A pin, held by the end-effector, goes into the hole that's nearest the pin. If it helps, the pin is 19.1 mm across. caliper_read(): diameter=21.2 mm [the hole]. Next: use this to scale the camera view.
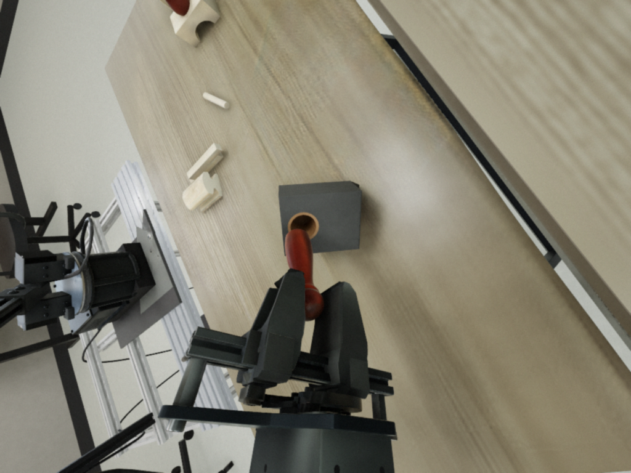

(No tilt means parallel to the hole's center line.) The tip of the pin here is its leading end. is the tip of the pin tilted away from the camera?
no

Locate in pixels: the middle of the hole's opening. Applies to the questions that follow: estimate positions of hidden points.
(303, 227)

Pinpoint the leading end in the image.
(297, 238)

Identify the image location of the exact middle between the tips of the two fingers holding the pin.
(310, 284)

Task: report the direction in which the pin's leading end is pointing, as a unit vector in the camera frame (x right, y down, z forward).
[-0.14, -0.55, 0.82]

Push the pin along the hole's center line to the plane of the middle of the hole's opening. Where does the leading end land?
(295, 228)
